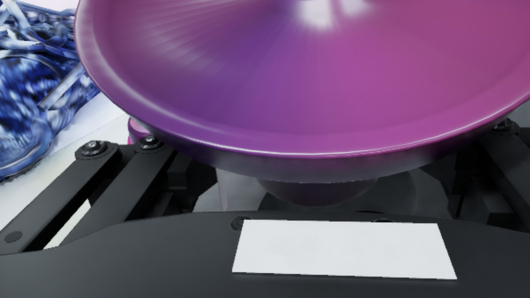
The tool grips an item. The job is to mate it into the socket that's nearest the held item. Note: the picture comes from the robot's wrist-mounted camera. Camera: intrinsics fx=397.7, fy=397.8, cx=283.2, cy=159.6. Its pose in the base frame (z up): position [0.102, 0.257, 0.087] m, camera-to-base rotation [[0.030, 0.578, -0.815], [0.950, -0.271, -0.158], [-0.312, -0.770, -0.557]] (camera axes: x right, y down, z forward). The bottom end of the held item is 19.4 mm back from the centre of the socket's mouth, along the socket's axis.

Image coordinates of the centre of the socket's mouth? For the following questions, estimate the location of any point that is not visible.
(332, 202)

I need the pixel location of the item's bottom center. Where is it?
(315, 147)

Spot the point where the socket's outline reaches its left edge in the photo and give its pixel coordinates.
(255, 227)

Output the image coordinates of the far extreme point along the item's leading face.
(303, 99)

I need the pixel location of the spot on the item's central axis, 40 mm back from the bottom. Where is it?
(314, 5)

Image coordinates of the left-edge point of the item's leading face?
(246, 161)

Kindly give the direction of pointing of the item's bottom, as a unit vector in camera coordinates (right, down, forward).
[0.07, 0.61, 0.79]

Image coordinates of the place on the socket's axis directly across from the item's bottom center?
(313, 148)

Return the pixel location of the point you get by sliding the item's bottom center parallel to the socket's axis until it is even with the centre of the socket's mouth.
(333, 200)

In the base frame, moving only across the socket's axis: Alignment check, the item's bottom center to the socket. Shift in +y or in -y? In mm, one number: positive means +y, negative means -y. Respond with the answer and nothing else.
-0.5

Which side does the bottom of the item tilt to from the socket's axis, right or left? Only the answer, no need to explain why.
Left

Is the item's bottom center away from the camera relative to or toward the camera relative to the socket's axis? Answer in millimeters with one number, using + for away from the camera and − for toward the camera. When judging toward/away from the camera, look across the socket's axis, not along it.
0.3

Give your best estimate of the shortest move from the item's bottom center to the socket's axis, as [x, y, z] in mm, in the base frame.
[0.4, -0.5, 0.0]

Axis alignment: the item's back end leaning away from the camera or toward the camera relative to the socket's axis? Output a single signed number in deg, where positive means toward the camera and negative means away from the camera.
18

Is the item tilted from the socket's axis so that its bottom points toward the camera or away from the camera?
Away

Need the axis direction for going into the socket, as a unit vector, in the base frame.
[0.00, 0.00, -1.00]
